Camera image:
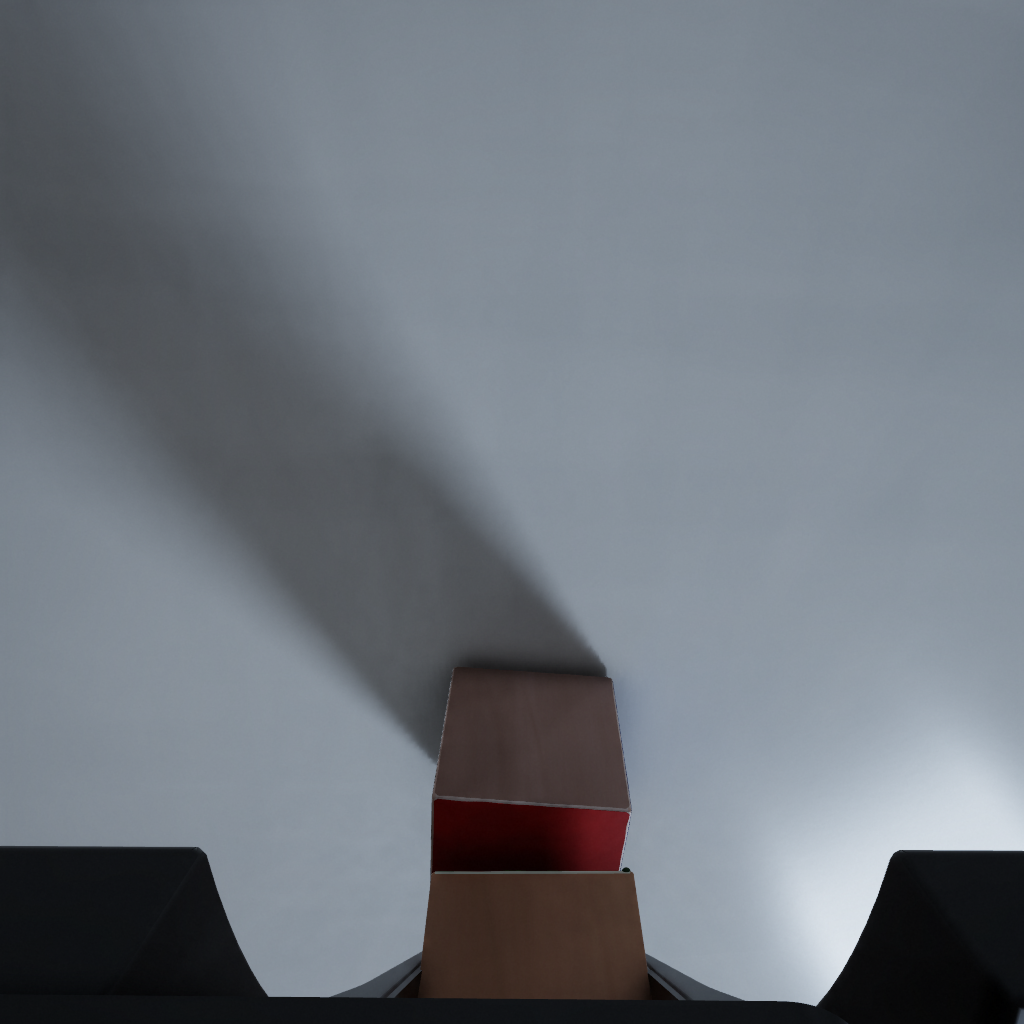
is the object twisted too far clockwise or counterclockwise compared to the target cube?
counterclockwise
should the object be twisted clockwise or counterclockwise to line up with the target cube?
clockwise
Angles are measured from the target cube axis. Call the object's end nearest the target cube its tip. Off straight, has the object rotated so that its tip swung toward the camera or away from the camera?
Toward the camera
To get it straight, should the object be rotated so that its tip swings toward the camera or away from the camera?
Away from the camera
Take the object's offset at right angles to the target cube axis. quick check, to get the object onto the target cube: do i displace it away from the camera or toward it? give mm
toward the camera, 6 mm
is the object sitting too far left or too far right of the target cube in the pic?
too far right
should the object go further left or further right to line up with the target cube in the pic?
further left
